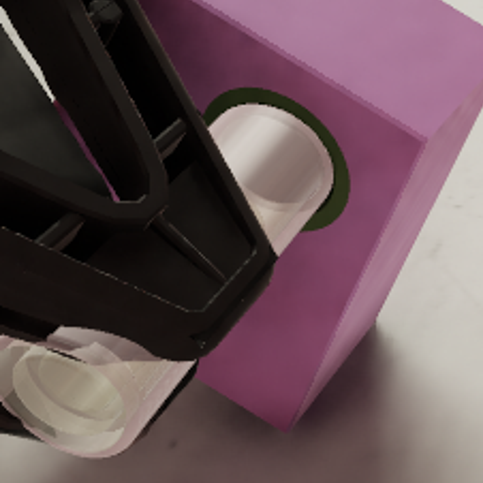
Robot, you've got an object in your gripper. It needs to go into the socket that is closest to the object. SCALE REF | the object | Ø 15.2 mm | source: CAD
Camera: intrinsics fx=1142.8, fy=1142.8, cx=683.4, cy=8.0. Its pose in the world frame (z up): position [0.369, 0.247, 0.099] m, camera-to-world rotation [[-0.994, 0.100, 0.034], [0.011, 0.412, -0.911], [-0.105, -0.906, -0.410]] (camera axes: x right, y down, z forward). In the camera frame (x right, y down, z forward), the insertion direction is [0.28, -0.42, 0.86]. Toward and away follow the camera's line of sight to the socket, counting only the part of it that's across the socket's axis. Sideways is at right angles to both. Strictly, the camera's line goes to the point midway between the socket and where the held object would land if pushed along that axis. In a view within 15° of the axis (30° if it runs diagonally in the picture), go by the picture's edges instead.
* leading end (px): (272, 158)
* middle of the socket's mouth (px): (274, 161)
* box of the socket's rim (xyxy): [214, 102, 334, 218]
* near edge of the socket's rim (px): (310, 128)
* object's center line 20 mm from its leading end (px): (170, 273)
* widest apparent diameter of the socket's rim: 137 px
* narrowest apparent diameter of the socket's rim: 94 px
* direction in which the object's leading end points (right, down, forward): [0.20, -0.47, 0.86]
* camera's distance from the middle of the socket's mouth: 14.7 cm
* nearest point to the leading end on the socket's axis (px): (256, 177)
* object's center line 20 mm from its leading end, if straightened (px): (155, 265)
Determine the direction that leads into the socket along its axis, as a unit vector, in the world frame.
[-0.29, -0.96, 0.00]
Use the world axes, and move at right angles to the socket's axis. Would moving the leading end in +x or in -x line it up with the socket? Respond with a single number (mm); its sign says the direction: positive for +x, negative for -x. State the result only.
2.9
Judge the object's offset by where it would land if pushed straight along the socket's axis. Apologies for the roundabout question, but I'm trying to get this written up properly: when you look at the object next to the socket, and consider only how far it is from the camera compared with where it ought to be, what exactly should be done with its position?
Move it farther from the camera
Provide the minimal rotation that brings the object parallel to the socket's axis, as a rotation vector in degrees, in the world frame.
[3, -1, -4]
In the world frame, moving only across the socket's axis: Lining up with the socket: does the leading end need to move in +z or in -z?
-z
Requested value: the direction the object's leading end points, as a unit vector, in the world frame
[-0.22, -0.97, 0.05]
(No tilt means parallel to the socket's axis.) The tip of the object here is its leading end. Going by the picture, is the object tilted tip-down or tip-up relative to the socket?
tip-up
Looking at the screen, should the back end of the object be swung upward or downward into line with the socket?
upward
